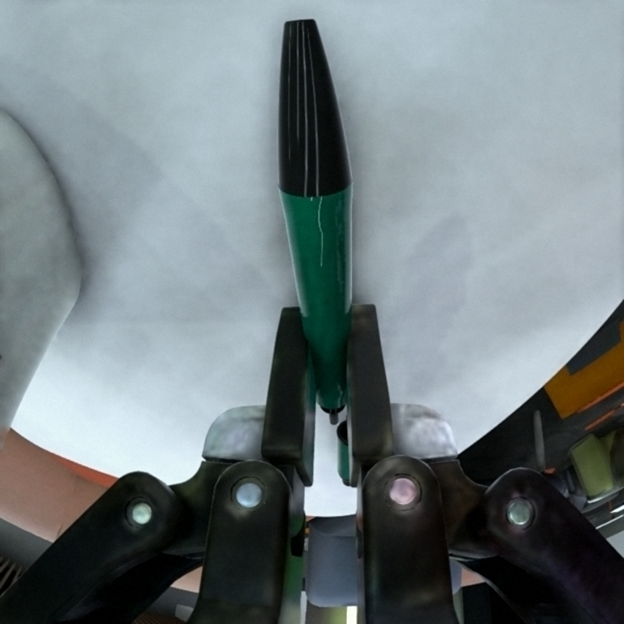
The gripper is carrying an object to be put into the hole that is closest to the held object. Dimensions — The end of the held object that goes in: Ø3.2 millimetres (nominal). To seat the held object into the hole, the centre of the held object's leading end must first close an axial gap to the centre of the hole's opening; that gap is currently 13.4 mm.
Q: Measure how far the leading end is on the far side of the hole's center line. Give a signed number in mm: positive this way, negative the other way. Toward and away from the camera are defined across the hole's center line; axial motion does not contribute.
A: -3.4
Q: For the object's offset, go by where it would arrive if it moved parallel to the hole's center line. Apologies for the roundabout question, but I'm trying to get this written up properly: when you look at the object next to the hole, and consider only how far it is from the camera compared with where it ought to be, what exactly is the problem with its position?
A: It's too close to the camera
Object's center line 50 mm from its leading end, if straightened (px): (327, 308)
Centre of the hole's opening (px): (351, 431)
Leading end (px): (334, 421)
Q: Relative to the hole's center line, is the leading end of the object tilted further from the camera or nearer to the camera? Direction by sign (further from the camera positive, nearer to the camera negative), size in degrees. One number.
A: 10
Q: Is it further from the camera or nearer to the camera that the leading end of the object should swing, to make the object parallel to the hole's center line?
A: Nearer
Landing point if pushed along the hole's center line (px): (334, 438)
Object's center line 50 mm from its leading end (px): (327, 335)
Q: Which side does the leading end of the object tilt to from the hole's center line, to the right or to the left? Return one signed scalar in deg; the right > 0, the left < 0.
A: 0
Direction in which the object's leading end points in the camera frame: [0.08, 0.66, 0.75]
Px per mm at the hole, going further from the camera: 2.2
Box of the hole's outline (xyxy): [340, 421, 362, 440]
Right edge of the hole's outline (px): (362, 430)
